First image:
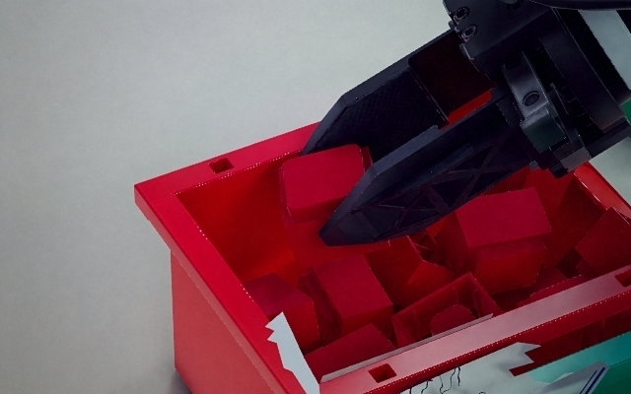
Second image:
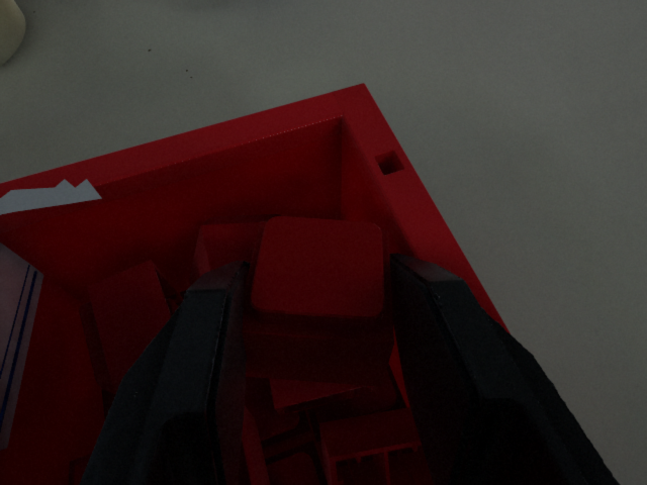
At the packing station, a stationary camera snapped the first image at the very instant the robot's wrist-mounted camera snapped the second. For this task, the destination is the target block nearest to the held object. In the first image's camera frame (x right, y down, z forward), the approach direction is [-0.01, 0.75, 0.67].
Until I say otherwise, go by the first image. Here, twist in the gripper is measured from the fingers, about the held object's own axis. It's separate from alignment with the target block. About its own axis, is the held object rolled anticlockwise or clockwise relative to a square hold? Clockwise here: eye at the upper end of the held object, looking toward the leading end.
clockwise
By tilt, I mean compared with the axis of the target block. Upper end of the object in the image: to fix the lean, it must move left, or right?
right
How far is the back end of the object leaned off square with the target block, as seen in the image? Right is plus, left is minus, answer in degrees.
-14°
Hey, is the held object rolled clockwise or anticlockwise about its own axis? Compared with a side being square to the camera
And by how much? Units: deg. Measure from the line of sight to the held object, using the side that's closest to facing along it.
6 deg clockwise
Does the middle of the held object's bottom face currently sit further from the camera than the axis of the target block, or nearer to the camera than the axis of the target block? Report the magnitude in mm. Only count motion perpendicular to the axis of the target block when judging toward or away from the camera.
0.5 mm nearer
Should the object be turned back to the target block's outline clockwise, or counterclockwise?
counterclockwise
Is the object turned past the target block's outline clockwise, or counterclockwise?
clockwise
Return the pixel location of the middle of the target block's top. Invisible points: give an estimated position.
(349, 282)
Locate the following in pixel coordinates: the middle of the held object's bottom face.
(339, 228)
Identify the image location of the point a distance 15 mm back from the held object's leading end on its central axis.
(329, 194)
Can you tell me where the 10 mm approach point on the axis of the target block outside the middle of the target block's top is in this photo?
(350, 260)
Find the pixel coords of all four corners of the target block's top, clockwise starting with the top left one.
(305, 259), (357, 245), (393, 304), (341, 319)
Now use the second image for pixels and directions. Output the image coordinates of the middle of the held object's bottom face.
(317, 322)
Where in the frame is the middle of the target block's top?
(320, 362)
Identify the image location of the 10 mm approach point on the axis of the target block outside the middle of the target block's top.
(319, 353)
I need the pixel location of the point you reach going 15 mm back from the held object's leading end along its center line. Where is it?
(319, 285)
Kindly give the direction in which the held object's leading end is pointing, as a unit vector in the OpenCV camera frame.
[-0.04, 0.68, 0.73]
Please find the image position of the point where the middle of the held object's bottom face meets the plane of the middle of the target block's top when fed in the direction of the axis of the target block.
(320, 350)
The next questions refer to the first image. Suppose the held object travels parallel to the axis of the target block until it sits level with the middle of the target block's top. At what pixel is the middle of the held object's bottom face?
(338, 282)
